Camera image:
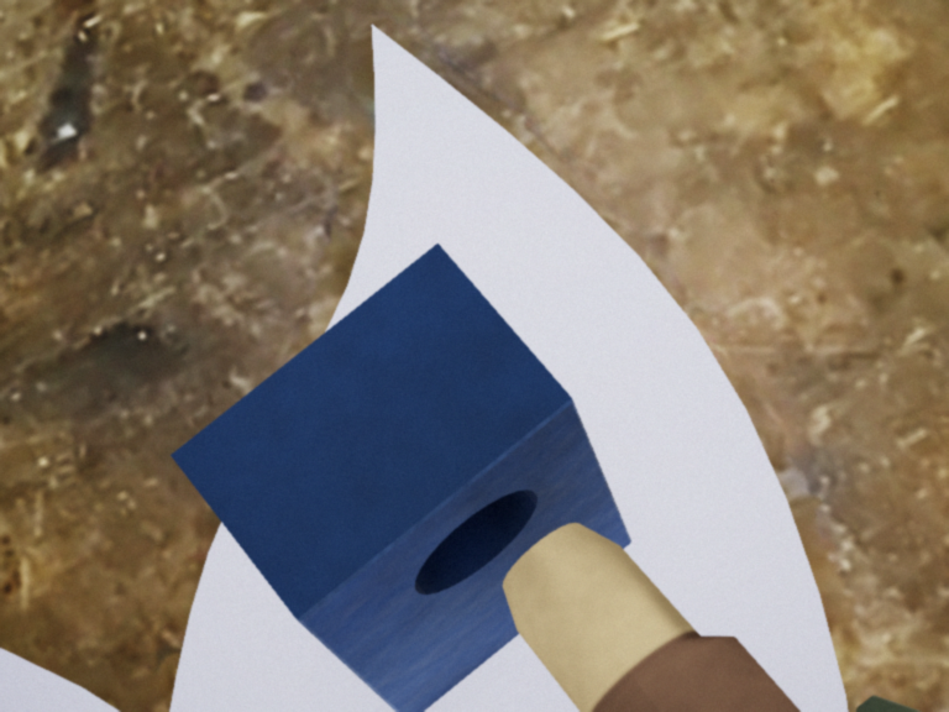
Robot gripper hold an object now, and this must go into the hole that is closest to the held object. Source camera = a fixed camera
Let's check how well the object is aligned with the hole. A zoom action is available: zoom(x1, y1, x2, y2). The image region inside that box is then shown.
zoom(310, 292, 730, 712)
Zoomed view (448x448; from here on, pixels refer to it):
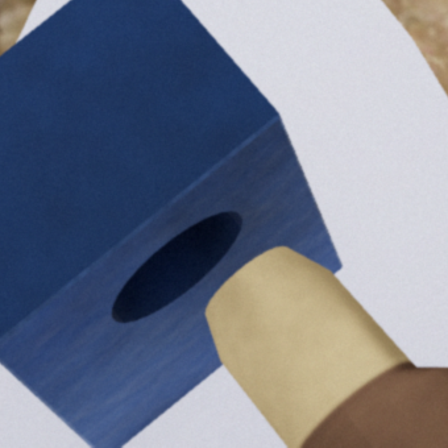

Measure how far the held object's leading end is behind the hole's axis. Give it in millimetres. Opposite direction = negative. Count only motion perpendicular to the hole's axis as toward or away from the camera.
-5.1

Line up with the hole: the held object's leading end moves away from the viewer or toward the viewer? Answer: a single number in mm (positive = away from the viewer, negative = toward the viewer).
5.1

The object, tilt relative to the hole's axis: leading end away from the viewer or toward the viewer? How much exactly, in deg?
Toward, 1°

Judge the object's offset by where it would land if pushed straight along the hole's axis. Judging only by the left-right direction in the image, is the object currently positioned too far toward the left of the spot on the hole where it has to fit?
No

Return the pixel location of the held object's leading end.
(243, 277)

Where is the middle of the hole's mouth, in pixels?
(177, 267)

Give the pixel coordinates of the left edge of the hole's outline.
(113, 320)

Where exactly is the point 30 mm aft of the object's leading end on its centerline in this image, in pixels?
(356, 412)

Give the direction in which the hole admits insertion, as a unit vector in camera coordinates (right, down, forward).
[-0.60, -0.71, 0.36]

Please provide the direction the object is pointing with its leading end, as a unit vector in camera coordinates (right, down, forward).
[-0.61, -0.71, 0.35]

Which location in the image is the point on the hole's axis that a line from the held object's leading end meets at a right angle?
(214, 312)

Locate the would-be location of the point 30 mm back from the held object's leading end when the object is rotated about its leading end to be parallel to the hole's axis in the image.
(355, 412)

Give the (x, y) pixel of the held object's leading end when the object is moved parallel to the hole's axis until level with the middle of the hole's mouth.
(205, 232)

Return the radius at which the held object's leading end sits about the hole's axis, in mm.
9.1 mm
